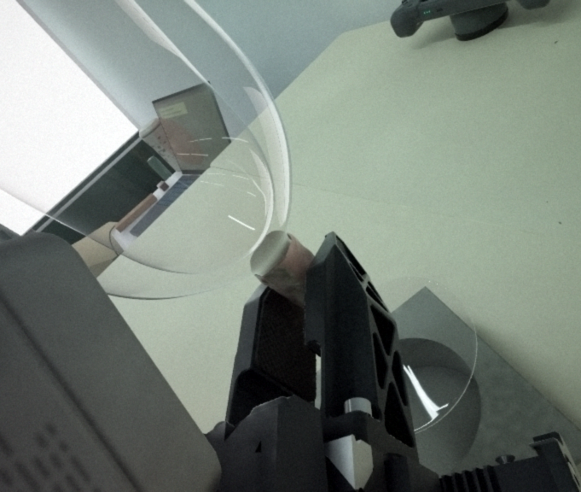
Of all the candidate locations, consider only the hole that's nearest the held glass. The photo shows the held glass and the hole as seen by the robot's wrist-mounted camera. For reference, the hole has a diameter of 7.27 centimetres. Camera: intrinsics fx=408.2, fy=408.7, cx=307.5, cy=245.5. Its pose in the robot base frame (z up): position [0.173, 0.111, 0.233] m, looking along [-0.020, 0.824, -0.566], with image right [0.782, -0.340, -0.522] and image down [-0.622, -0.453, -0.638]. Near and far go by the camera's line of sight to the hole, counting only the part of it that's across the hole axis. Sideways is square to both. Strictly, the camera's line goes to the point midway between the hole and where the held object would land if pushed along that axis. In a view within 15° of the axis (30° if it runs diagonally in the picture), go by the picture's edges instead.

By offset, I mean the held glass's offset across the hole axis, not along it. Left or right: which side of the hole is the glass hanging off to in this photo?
right
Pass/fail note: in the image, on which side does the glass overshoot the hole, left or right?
Right
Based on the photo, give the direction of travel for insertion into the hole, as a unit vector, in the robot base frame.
[0.00, 0.00, -1.00]
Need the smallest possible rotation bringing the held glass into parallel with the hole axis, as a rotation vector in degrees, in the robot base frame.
[-1, 8, 0]
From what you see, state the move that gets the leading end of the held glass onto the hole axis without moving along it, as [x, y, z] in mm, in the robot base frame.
[-13.5, 5.2, 0.0]
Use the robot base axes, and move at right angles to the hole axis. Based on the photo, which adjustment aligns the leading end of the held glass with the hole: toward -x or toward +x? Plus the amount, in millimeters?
-x, 13.5 mm
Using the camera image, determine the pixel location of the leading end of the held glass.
(394, 350)
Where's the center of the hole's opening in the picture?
(403, 404)
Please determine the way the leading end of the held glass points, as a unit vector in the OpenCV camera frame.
[0.62, 0.53, 0.58]
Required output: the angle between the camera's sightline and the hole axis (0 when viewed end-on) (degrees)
32°
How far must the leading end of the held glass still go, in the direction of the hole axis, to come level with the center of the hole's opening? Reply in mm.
43.5 mm
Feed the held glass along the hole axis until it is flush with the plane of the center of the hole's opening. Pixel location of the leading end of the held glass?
(431, 395)
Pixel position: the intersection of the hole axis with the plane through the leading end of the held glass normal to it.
(363, 361)
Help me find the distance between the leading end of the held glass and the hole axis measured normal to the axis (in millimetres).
14.5 mm
